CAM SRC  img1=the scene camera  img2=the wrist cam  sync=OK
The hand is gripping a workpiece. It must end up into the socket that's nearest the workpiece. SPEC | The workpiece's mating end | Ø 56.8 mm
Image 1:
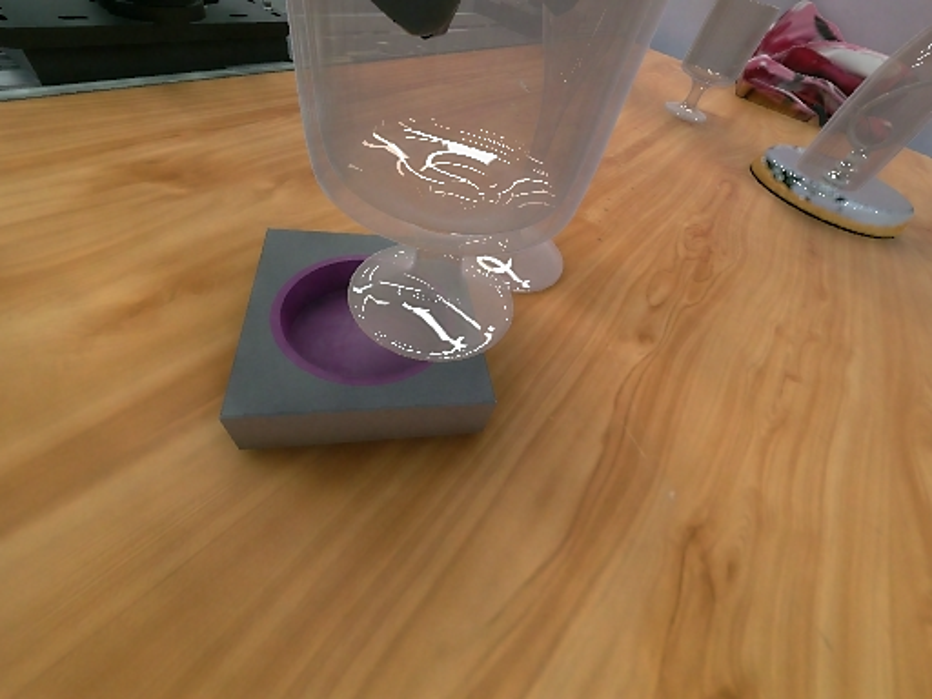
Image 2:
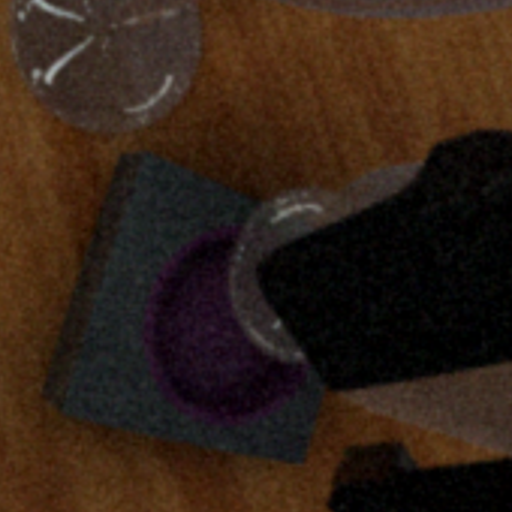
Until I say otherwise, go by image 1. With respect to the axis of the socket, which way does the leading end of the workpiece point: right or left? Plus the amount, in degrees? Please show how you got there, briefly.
Leading end at (432, 300)
50 mm back along its center line: (453, 154)
If it were straight, that would be at (457, 155)
The difference has a component of 3.7 px left
At about 4.0 px/mm, that's 3.7 / 4.0 = 0.9 mm
Its rear end leans asin(0.9 / 50) = 1° that way, so its leading end points right
=> right, 1°

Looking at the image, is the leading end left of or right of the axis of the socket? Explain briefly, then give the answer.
Leading end at (432, 300), socket at (368, 311)
Gap along the axis ≈ 15.1 mm
Pushed straight in, it lands at (428, 328)
Its miss has a component of 61.1 px right
Scale that way ≈ 2.66 px/mm
Offset = 61.1 / 2.66 = 23.0 mm
=> right

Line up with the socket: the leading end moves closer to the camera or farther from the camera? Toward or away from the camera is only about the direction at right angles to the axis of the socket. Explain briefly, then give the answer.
Image 1: leading end at (432, 300), socket at (368, 311)
Image 2: leading end at (304, 275), socket at (238, 327)
Let g be the gap along the axis, d the offset away from image 1's camera, and s the offset to the right in image 1
s ≈ 23.0 mm
In image 1 it looks 4.1 mm out along the axis: 0.69 g + 0.72 d - 0.08 s = 4.1
In image 2 it looks 15.9 mm out along the axis: 0.53 g - 0.84 d + 0.12 s = 15.9
Solving: g = 15.0 mm, d = -6.2 mm
=> farther
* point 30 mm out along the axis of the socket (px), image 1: (366, 245)
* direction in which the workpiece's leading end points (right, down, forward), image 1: [-0.17, 0.63, 0.76]
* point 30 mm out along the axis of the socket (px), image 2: (290, 341)
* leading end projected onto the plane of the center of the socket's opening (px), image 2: (277, 271)
